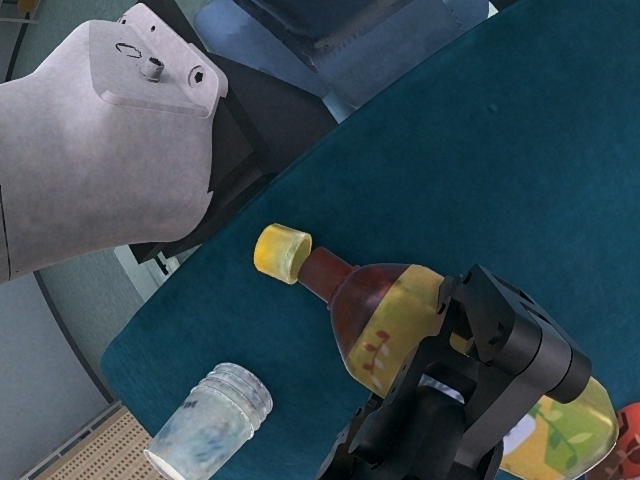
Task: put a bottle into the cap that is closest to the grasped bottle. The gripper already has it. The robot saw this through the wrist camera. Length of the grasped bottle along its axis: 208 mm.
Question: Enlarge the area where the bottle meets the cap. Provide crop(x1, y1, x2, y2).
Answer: crop(230, 170, 470, 410)
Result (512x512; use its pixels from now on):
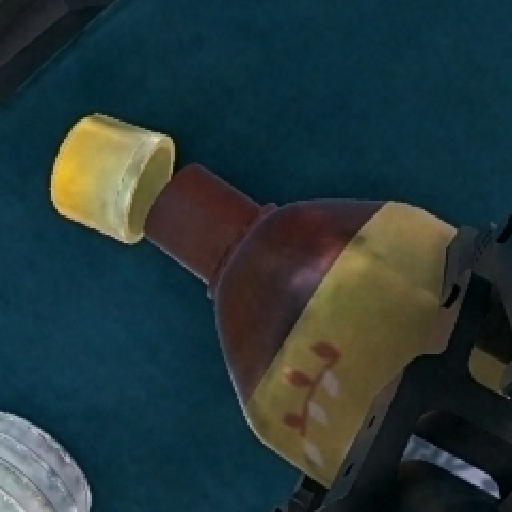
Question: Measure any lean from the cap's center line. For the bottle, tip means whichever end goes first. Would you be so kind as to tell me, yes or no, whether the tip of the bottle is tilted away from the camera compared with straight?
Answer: Yes
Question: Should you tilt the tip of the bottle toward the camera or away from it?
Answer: toward
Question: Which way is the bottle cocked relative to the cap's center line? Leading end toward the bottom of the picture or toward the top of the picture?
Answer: up
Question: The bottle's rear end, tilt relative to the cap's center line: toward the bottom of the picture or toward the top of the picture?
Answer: down
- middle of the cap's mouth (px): (150, 190)
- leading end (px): (172, 201)
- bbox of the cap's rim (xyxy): [128, 145, 170, 235]
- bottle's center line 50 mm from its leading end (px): (325, 305)
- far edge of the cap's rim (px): (162, 195)
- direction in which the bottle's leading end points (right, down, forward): [-0.78, -0.51, 0.36]
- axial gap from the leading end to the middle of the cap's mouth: 6 mm
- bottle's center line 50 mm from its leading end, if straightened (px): (347, 263)
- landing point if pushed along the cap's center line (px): (153, 194)
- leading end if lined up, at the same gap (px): (170, 198)
